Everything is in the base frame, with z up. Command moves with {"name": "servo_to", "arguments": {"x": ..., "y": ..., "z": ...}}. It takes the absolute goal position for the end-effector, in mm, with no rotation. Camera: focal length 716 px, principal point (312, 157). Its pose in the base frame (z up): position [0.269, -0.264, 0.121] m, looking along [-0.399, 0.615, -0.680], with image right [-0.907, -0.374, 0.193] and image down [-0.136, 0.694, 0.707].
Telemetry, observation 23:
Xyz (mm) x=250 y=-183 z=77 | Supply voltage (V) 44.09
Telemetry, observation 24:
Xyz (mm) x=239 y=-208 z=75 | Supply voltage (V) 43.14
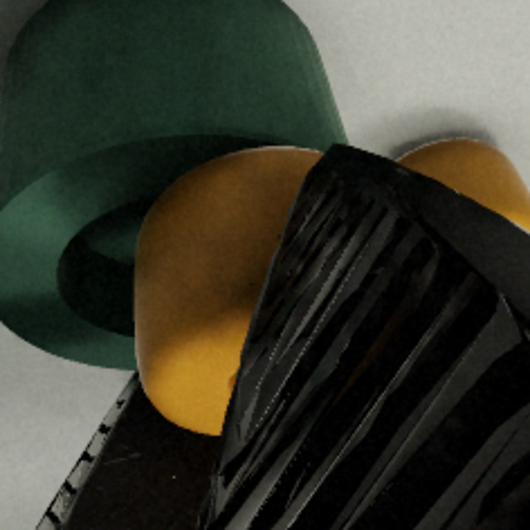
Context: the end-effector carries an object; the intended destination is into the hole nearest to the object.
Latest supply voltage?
43.14 V
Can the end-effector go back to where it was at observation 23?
{"name": "servo_to", "arguments": {"x": 250, "y": -183, "z": 77}}
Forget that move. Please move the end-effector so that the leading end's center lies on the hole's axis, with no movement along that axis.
{"name": "servo_to", "arguments": {"x": 245, "y": -198, "z": 75}}
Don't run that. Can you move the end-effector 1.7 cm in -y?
{"name": "servo_to", "arguments": {"x": 239, "y": -225, "z": 75}}
